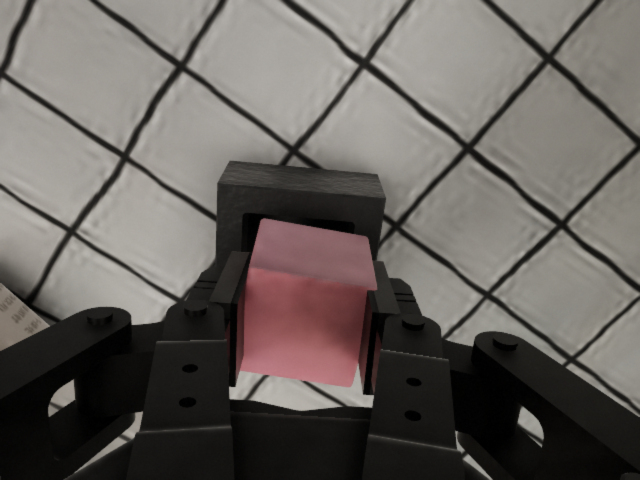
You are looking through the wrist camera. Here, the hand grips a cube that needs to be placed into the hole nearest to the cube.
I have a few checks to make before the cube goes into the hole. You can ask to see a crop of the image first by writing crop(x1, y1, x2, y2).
crop(170, 130, 400, 360)
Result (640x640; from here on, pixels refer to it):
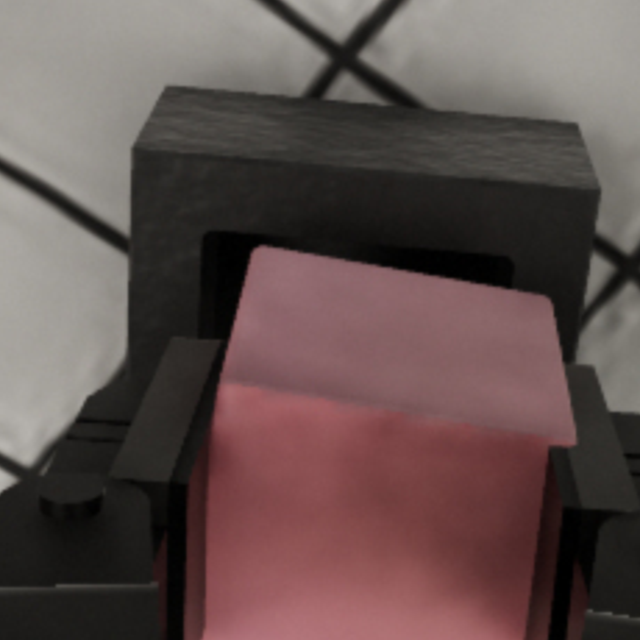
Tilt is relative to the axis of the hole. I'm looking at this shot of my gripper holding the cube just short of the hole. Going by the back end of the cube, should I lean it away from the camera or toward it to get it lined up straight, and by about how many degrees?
Toward the camera, 1.7°
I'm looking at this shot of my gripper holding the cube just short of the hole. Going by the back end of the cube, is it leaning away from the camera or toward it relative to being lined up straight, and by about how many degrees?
Away from the camera, 1.7°
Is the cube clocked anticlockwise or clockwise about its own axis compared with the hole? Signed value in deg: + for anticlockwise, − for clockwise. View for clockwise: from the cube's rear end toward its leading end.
-5.4
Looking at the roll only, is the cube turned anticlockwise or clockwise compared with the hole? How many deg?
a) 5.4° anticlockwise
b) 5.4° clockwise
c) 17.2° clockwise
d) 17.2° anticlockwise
b
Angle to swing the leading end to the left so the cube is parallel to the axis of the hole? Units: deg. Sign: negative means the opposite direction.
0.3
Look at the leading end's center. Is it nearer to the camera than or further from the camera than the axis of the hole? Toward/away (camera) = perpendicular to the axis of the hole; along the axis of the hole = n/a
nearer
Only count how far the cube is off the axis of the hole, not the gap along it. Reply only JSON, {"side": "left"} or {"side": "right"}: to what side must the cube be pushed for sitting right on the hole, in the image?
{"side": "left"}
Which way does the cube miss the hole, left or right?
right
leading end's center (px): (378, 395)
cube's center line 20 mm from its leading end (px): (373, 490)
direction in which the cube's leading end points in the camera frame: [0.00, -0.42, 0.91]
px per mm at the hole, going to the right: 8.5
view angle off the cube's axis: 28.2°
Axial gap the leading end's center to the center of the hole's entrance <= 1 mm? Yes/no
no
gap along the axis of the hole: 9.5 mm
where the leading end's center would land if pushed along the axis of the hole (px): (379, 359)
